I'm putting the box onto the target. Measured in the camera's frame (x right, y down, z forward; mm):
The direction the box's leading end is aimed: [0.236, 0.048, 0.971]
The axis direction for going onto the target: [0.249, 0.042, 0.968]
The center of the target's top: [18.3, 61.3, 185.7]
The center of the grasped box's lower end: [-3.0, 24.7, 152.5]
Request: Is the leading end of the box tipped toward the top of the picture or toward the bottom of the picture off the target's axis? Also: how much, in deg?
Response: 0°
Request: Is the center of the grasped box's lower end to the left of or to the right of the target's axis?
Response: left
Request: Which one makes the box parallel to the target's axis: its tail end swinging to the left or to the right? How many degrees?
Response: left, 1°
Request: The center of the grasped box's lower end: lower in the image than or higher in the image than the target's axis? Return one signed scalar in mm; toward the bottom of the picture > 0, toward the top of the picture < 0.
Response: -35.1
